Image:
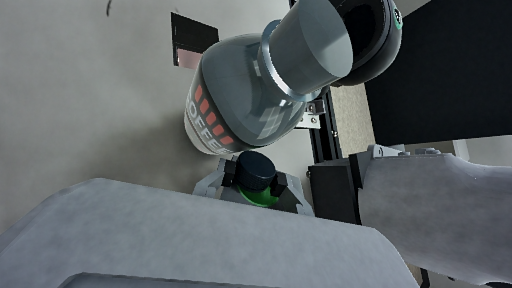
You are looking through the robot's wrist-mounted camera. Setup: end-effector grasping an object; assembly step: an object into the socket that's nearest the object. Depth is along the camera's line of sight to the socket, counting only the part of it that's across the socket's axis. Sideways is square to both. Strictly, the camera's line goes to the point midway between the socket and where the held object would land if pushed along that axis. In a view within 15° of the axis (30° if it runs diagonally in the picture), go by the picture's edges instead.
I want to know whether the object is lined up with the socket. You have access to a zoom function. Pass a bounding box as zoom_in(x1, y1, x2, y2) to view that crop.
zoom_in(200, 120, 320, 240)
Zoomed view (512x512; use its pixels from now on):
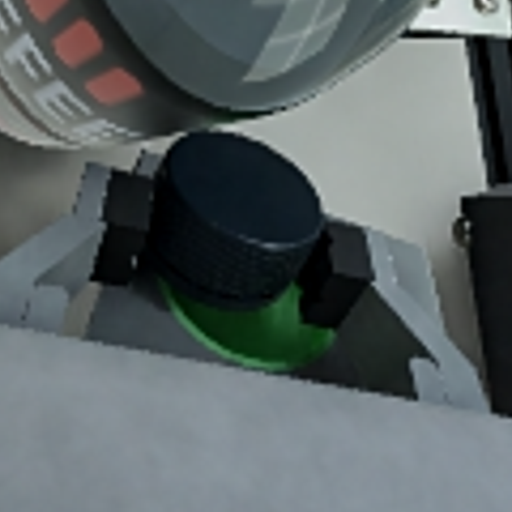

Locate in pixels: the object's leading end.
(215, 242)

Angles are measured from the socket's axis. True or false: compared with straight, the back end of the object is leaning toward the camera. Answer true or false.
false

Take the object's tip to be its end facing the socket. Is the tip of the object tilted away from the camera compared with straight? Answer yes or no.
no

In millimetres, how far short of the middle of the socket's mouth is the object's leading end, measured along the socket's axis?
4 mm

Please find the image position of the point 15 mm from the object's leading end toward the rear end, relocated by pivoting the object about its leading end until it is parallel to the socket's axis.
(239, 198)

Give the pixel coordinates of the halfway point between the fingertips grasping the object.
(229, 213)

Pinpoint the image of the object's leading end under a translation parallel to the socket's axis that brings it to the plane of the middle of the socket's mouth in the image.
(209, 254)

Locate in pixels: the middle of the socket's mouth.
(250, 277)

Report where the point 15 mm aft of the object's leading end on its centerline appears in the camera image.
(240, 195)

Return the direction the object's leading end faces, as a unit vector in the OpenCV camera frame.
[-0.39, 0.79, 0.47]

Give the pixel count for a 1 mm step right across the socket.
4.3

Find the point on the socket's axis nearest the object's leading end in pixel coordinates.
(257, 266)
